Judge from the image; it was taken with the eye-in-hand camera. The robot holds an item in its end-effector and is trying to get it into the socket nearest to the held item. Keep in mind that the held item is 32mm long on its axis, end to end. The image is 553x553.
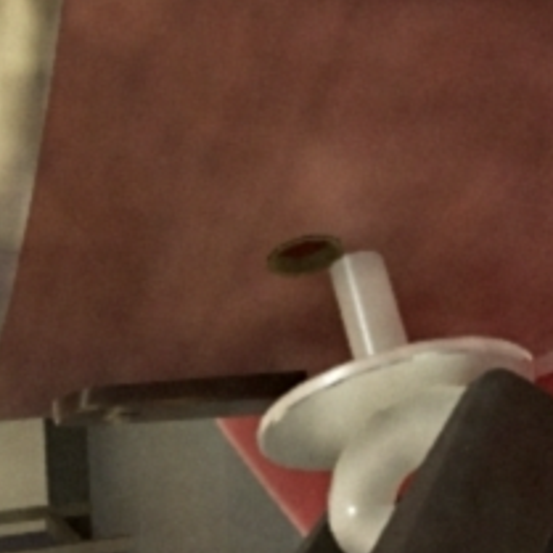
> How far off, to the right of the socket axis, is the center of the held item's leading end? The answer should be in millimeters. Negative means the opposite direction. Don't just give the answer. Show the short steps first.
Leading end at [356, 265], socket at [306, 258]
Gap along the axis ≈ 1.5 mm
Pushed straight in, it lands at [352, 252]
Its miss has a component of 46.5 px to the right
Scale that way ≈ 9.92 px/mm
Offset = 46.5 / 9.92 = 4.7 mm
So: +4.7
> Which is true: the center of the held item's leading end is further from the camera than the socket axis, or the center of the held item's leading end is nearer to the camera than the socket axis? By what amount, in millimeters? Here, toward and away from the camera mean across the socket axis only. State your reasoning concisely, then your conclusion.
Leading end at [356, 265], socket at [306, 258]
Gap along the axis ≈ 1.5 mm
Pushed straight in, it lands at [352, 252]
Its miss has a component of 6.6 px further from the camera
Scale that way ≈ 4.53 px/mm
Offset = 6.6 / 4.53 = 1.5 mm
So: 1.5 mm further
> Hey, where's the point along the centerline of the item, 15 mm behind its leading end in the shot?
[395, 400]
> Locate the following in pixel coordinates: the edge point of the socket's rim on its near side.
[301, 244]
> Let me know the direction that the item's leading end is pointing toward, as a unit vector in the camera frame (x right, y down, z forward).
[-0.25, -0.88, 0.40]
